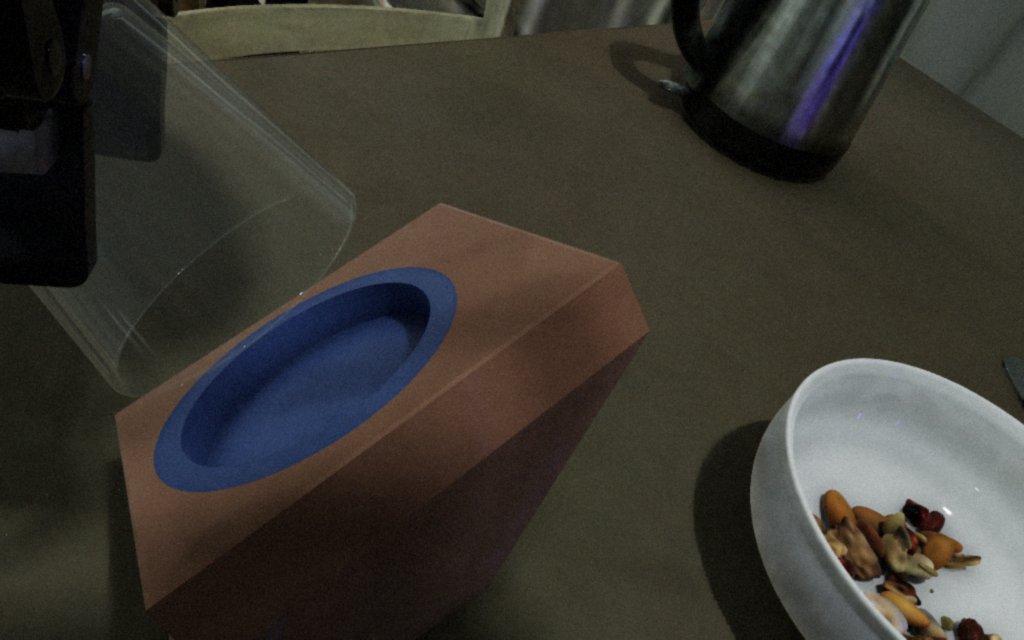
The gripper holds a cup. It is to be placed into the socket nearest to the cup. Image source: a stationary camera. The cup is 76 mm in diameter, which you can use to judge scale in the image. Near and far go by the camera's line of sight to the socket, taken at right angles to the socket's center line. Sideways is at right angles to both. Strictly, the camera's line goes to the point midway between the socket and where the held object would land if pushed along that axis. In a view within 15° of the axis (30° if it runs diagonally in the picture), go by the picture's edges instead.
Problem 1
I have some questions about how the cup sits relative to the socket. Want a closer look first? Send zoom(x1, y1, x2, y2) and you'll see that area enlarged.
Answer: zoom(30, 0, 560, 530)
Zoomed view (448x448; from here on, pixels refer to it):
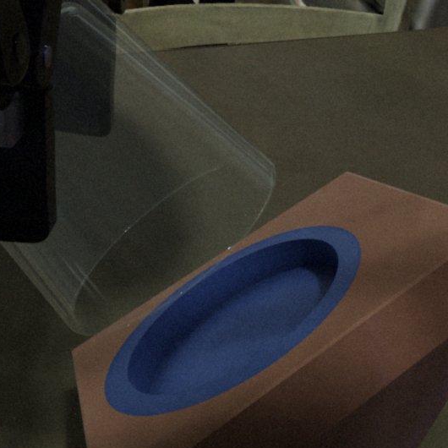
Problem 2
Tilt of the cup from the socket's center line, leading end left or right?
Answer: Right
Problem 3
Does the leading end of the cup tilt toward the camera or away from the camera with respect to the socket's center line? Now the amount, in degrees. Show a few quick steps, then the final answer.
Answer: If it were straight, the cup would be seen about 74° from end-on
It's seen about 70° from end-on
Its tail end leans 74 - 70 = 4° toward the camera, so its leading end points away from the camera
=> Away, 4 degrees
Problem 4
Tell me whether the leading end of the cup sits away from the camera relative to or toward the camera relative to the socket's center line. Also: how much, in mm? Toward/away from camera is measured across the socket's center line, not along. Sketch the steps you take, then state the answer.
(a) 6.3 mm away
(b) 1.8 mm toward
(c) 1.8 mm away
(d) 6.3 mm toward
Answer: Leading end at (172, 239), socket at (233, 308)
Gap along the axis ≈ 30.6 mm
Pushed straight in, it lands at (226, 315)
Its miss has a component of 2.2 px toward the camera
Scale that way ≈ 1.21 px/mm
Offset = 2.2 / 1.21 = 1.8 mm
=> b
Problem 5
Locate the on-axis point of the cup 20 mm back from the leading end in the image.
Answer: (126, 189)
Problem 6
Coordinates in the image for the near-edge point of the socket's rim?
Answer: (264, 352)
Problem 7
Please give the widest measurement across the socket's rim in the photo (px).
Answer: 245 px
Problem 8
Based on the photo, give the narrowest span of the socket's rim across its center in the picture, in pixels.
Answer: 94 px
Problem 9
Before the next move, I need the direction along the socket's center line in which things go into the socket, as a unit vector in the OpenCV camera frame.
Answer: [0.41, 0.79, 0.47]
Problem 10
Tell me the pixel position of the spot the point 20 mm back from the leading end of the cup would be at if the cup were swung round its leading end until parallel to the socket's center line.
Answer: (133, 183)
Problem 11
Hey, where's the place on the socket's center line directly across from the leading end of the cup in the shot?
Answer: (180, 232)
